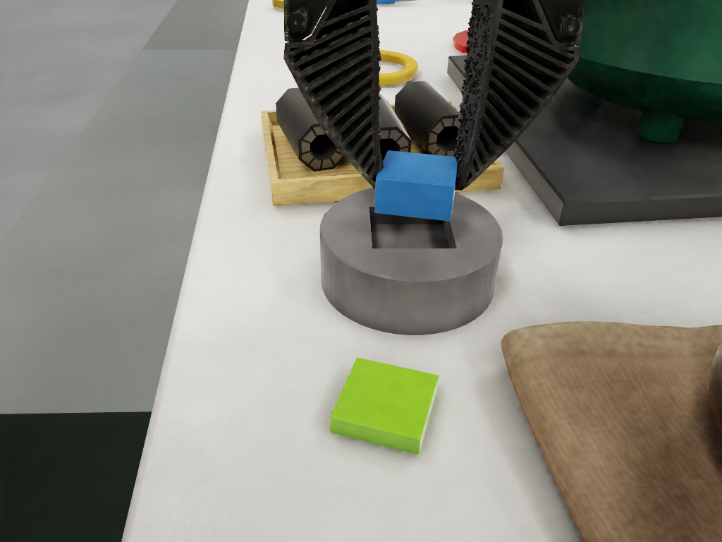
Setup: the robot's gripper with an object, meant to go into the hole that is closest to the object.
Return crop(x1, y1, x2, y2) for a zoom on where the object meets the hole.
crop(340, 110, 510, 280)
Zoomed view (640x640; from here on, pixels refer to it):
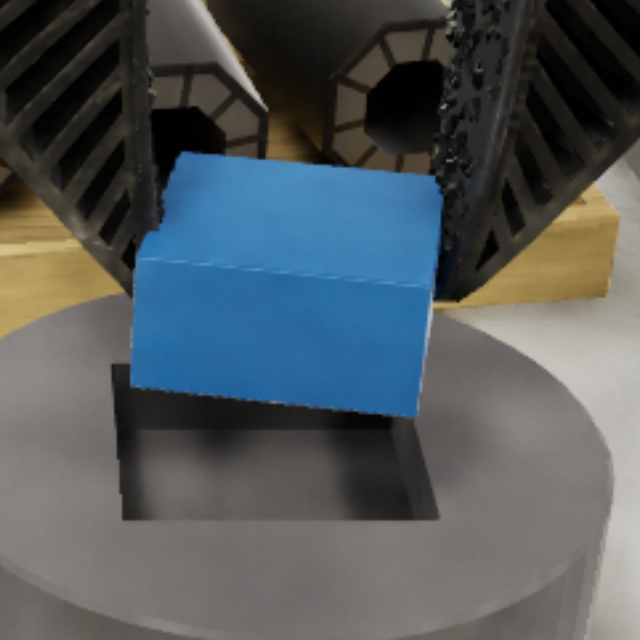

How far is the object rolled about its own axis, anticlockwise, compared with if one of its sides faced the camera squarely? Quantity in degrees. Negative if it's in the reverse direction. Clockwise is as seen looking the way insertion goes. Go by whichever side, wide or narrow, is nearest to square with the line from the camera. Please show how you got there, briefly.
Across its bottom, its midline runs from [151, 328] to [425, 357]
Square to the camera, that would run from [150, 332] to [426, 353]
So it's rolled about 4° clockwise
=> -4

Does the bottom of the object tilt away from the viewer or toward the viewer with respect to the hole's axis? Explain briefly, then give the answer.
If it were straight, the object would be seen about 61° from end-on
It's seen about 65° from end-on
Its rear end leans 65 - 61 = 4° away from the viewer, so its bottom points toward the viewer
=> toward

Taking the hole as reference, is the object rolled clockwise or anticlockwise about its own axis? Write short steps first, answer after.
Across its bottom, its midline runs from [151, 328] to [425, 357]
Matched to the hole, that would run from [150, 341] to [424, 344]
So it's rolled about 12° clockwise
=> clockwise
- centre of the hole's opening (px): [267, 437]
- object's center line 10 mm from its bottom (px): [296, 236]
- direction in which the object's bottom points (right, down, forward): [-0.03, 0.85, 0.53]
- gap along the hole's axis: 9.1 mm
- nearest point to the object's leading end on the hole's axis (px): [274, 348]
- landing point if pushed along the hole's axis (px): [281, 432]
